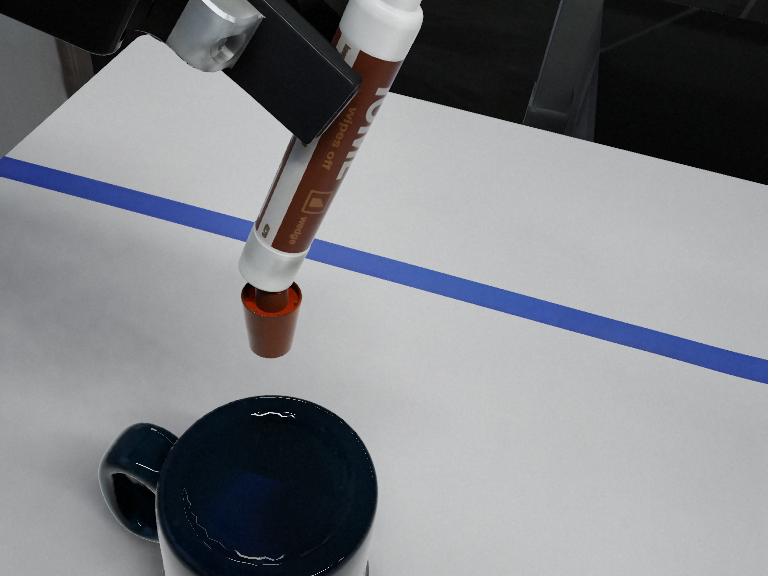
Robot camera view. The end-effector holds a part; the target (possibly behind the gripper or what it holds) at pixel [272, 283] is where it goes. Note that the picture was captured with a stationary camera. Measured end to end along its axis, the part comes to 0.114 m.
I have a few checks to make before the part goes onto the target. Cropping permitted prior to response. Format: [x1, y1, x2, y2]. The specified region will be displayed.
[210, 170, 370, 330]
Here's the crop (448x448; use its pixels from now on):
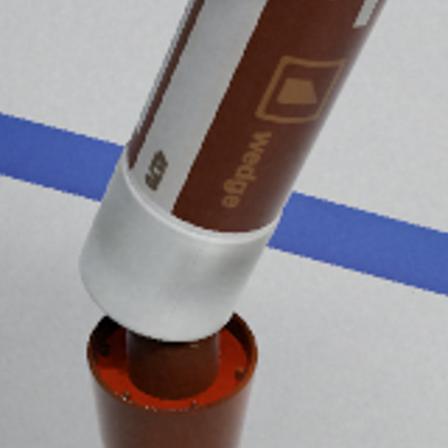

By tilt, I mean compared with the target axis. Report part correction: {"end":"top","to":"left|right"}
{"end":"top","to":"left"}

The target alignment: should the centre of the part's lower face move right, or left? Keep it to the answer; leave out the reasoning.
Right

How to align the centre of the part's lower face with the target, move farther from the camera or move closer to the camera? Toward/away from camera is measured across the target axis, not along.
Closer

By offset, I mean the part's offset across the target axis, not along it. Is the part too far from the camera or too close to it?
Too far from the camera, by 2.2 mm.
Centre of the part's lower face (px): (157, 282)
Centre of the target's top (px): (173, 317)
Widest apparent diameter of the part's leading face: 164 px
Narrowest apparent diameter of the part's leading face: 109 px
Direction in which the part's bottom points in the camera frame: [-0.41, 0.66, 0.63]
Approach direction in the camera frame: [-0.12, 0.70, 0.71]
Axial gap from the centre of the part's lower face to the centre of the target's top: 3.2 mm
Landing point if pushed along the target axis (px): (156, 302)
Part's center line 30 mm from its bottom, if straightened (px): (159, 66)
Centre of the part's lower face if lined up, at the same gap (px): (174, 296)
